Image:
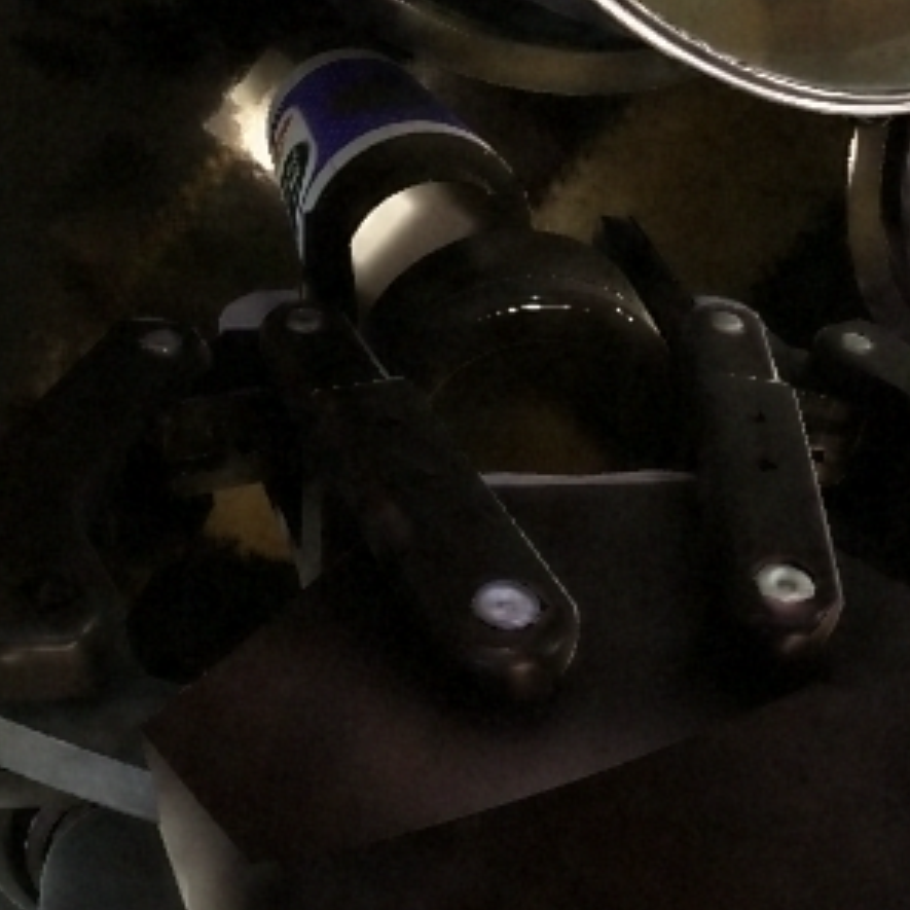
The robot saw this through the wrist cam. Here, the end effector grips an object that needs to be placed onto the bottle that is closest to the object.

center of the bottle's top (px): [436, 271]
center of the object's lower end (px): [501, 359]
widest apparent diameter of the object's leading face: 296 px
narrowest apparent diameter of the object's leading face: 237 px
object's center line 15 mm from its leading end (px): [521, 422]
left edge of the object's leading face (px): [352, 362]
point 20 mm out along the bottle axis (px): [466, 319]
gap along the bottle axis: 34.0 mm
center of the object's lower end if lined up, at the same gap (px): [490, 361]
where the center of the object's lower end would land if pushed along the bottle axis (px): [445, 270]
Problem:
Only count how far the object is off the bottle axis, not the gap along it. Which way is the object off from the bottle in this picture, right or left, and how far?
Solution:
Right, 1.6 mm
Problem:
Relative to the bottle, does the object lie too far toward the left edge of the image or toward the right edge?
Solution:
It lies too far toward the right edge.
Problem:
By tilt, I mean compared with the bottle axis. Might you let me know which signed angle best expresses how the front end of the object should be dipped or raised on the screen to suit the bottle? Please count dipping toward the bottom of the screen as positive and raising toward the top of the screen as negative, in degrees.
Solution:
+6°
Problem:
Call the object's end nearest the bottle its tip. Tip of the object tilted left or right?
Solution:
Right
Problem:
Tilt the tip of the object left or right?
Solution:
Left
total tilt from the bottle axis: 9°
